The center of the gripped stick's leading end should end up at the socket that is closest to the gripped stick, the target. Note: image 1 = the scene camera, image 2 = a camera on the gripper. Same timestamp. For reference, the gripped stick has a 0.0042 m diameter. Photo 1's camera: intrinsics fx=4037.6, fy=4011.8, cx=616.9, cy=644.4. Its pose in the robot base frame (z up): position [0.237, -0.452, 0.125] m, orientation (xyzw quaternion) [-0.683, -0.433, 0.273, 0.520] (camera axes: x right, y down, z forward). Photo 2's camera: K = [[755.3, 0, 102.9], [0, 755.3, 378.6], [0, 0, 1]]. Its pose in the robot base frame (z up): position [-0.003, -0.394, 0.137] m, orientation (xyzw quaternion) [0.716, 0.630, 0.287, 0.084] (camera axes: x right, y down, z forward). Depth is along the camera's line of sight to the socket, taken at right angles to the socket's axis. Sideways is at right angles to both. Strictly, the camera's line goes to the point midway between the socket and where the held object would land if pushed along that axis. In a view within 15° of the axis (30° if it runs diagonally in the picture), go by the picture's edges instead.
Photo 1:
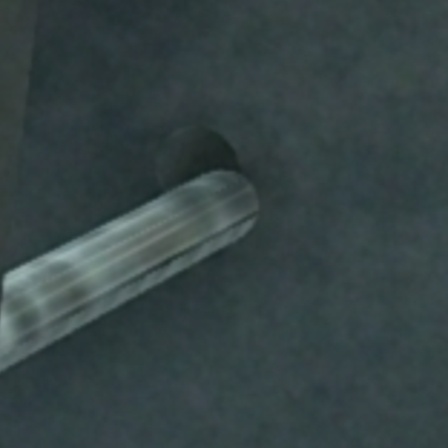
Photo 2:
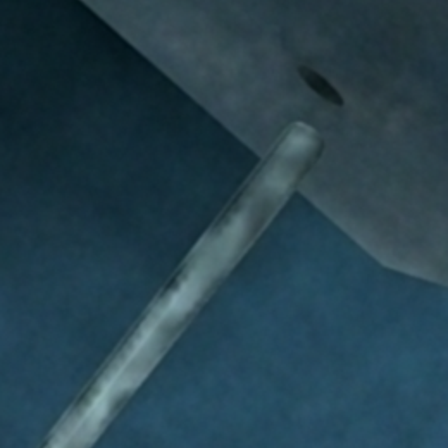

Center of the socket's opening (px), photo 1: [197, 170]
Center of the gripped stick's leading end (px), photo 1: [230, 201]
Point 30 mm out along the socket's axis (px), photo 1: [0, 262]
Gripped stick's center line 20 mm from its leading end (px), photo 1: [117, 261]
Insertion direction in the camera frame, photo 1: [0.26, -0.28, 0.92]
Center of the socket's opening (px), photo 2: [319, 85]
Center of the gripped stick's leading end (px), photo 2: [312, 131]
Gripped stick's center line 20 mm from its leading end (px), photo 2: [180, 299]
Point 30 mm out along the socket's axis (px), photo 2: [109, 339]
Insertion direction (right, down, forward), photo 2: [0.63, -0.75, -0.21]
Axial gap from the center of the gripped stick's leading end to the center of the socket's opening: 2.8 mm
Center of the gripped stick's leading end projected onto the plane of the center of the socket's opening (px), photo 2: [333, 106]
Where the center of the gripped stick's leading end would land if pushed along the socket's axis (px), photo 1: [246, 193]

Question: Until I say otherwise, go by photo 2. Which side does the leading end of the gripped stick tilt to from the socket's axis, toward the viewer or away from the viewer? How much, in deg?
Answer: 0°

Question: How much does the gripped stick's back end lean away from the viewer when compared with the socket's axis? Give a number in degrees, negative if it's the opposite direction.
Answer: 0

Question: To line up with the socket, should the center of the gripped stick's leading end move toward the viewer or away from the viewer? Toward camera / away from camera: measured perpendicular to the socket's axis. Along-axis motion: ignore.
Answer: Toward

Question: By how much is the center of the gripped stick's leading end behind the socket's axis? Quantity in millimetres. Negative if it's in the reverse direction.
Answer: 2.6

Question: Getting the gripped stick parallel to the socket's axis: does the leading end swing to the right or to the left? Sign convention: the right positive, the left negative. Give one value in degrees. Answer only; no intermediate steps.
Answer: 2

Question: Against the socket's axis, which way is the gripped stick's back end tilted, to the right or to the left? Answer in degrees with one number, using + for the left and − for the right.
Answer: -2

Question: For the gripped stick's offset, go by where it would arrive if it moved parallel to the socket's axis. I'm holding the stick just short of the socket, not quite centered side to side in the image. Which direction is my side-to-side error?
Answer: Rightward.
